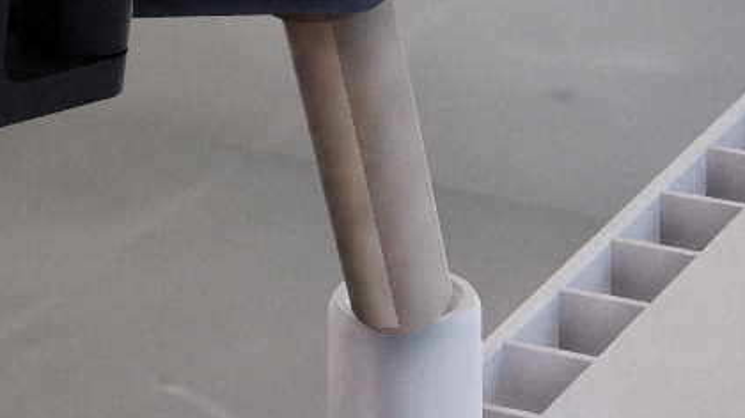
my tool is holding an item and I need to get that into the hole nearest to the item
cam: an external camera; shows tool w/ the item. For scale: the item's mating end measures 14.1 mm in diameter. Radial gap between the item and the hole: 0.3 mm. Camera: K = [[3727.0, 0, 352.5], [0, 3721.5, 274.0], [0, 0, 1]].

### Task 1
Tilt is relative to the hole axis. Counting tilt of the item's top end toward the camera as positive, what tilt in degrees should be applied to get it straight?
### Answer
-7°
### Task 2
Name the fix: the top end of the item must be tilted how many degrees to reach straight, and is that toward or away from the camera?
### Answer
7 degrees away from the camera
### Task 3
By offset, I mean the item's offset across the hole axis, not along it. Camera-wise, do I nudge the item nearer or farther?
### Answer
farther
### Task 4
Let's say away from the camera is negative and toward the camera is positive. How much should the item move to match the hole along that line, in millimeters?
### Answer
-10.4 mm
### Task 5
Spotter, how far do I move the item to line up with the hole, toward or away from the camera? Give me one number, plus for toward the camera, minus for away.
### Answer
-10.4 mm
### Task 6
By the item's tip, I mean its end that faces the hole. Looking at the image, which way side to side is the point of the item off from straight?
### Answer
Right
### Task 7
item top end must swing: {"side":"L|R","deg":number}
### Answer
{"side":"R","deg":11}
